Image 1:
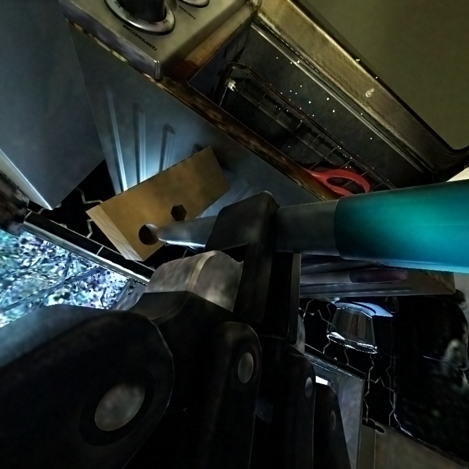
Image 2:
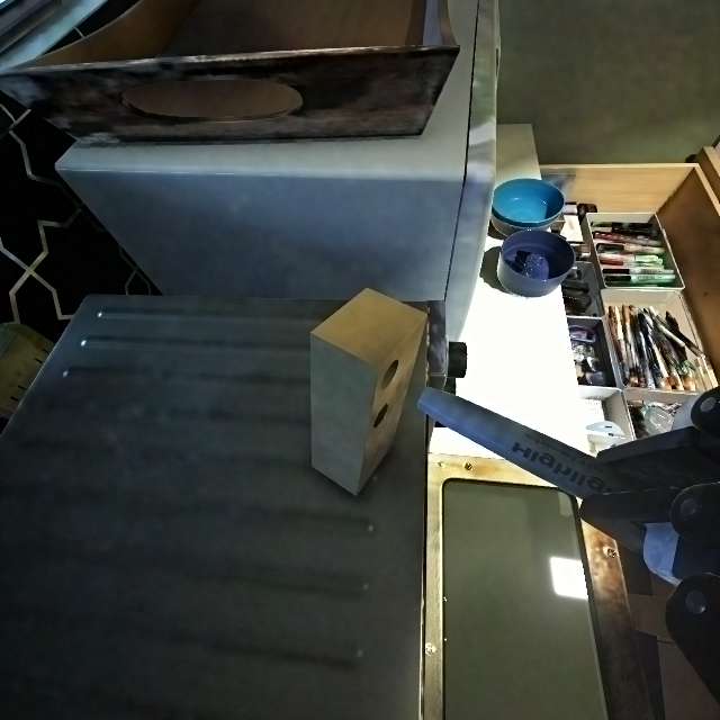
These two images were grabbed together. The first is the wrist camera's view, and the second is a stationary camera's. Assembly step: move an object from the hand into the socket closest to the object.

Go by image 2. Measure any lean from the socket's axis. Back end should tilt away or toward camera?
away
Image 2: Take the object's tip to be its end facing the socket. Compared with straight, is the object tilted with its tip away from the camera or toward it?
It's tilted with its tip away from the camera.
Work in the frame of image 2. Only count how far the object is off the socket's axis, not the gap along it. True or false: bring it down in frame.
False
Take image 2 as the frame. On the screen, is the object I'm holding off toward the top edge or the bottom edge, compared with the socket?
bottom
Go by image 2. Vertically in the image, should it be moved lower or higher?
Higher
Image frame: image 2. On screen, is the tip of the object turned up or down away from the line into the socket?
down
